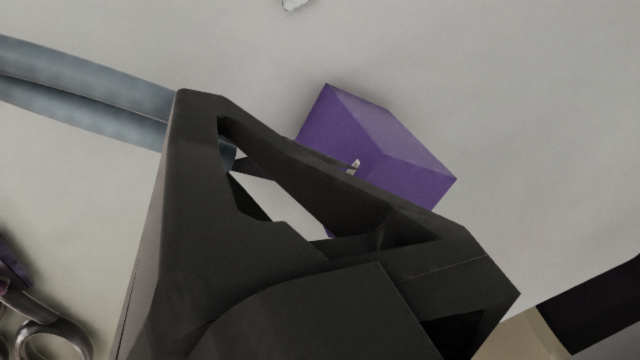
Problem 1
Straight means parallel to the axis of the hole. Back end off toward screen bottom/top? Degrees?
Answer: Toward screen top, 3°
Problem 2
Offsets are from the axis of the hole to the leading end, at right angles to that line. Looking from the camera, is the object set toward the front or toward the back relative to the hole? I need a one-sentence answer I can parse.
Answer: It is set toward the front.
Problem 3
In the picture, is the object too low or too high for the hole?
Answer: It's too low in the picture.
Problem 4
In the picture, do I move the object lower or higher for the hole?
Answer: Move it higher in the picture.
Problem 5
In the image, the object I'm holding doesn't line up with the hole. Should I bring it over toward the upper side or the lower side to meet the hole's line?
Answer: upper
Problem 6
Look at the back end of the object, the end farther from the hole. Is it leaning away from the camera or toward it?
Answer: Away
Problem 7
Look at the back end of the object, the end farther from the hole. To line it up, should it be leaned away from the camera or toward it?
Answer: Toward it
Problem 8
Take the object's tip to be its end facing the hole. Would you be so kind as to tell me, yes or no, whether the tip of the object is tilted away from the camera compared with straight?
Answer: No
